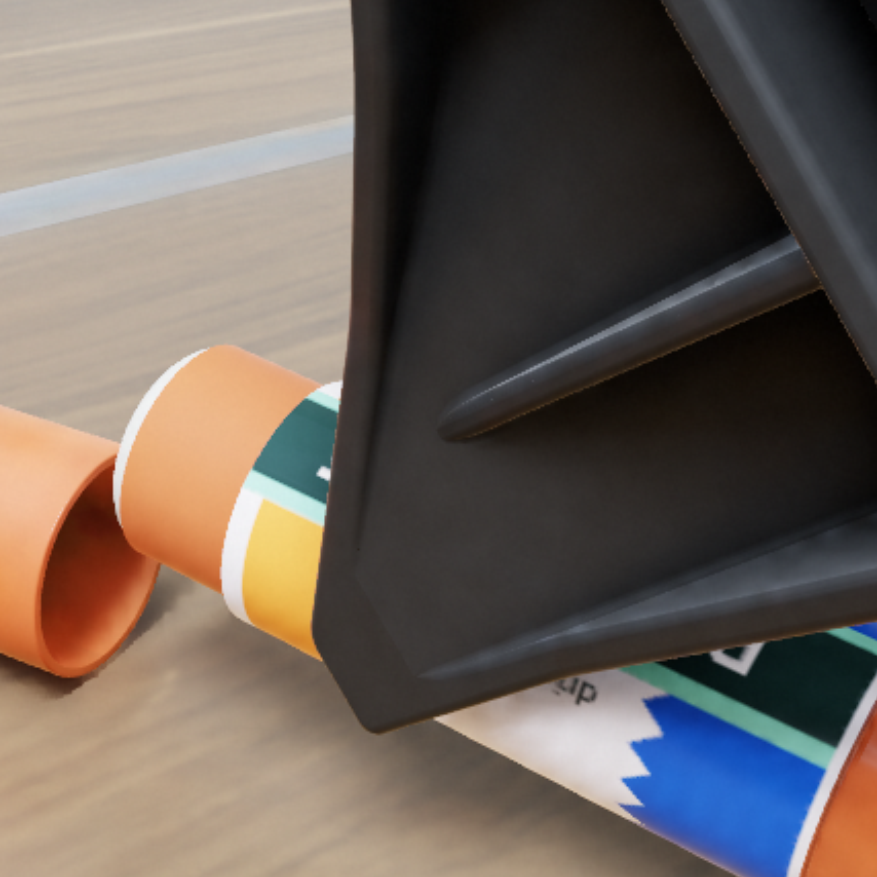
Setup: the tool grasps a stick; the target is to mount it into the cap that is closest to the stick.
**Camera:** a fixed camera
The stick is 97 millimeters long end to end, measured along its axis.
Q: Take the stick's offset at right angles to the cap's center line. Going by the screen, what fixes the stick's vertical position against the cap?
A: Bring it lower
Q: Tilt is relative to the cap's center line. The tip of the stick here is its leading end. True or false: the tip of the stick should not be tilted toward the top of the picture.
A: True
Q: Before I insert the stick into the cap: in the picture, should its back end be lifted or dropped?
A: Lifted
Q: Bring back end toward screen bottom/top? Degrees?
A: Toward screen top, 7°
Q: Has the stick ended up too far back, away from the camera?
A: No
